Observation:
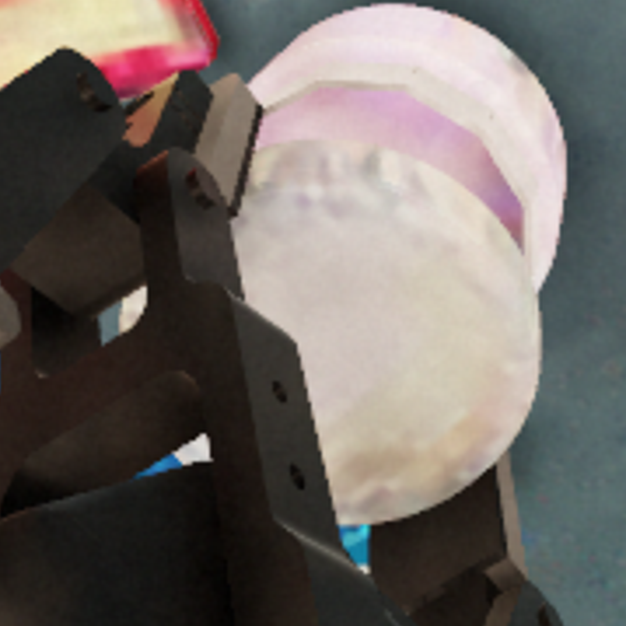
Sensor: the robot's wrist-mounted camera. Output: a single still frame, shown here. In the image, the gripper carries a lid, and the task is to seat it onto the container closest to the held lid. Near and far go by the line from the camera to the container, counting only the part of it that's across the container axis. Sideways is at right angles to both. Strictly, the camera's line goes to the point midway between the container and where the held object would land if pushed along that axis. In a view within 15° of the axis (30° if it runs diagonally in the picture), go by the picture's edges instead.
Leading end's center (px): (335,318)
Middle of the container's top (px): (369,234)
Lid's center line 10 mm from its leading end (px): (325,362)
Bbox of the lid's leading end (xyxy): [134, 137, 538, 481]
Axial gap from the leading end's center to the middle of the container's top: 17.8 mm
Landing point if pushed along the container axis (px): (365,257)
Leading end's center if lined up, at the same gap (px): (338,294)

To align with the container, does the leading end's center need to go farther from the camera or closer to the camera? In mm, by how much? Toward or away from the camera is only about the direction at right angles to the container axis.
Closer, 4.1 mm

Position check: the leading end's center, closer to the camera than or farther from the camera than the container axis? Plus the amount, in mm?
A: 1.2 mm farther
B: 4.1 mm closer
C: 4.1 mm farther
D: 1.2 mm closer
C
